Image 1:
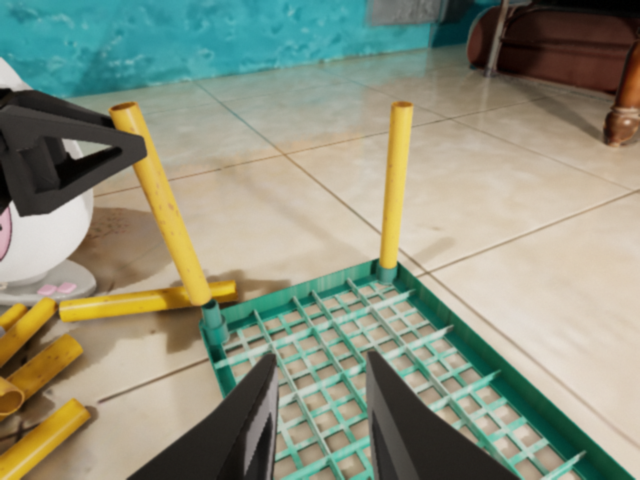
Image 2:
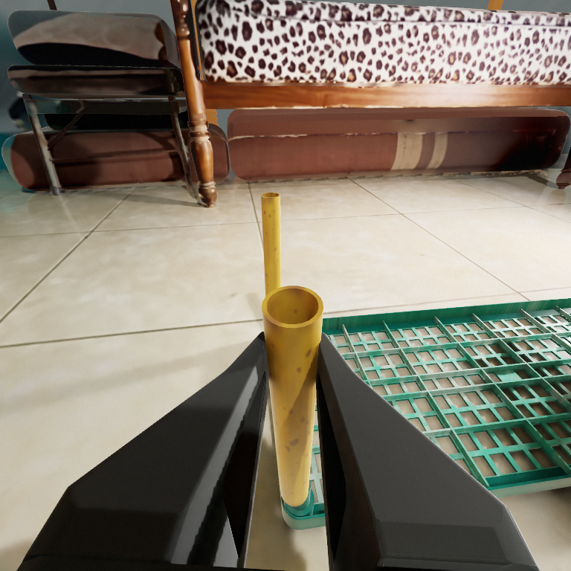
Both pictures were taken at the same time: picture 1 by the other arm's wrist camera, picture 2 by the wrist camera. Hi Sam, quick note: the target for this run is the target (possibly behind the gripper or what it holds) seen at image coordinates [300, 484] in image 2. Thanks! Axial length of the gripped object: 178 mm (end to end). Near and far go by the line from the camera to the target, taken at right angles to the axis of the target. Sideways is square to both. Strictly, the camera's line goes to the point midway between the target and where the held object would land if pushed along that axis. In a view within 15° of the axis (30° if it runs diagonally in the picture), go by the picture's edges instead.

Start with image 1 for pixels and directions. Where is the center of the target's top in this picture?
(209, 304)
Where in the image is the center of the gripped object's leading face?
(201, 298)
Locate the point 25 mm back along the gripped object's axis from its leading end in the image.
(193, 277)
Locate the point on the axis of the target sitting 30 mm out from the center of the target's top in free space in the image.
(203, 279)
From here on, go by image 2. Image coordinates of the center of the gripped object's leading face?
(294, 489)
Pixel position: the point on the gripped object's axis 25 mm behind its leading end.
(294, 477)
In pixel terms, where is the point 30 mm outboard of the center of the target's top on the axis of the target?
(301, 463)
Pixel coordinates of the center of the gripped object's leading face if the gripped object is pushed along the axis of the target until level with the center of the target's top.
(294, 493)
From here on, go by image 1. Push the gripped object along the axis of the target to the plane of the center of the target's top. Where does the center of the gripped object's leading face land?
(202, 303)
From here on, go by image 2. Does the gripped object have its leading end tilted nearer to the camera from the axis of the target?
no
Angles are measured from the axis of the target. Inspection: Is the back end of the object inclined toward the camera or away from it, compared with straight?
The back end is inclined 7° toward the camera.
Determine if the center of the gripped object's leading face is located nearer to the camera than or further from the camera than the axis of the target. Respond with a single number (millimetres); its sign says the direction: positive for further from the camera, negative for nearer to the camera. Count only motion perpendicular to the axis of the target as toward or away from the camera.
-6
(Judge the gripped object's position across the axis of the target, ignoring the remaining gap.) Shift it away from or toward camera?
Away
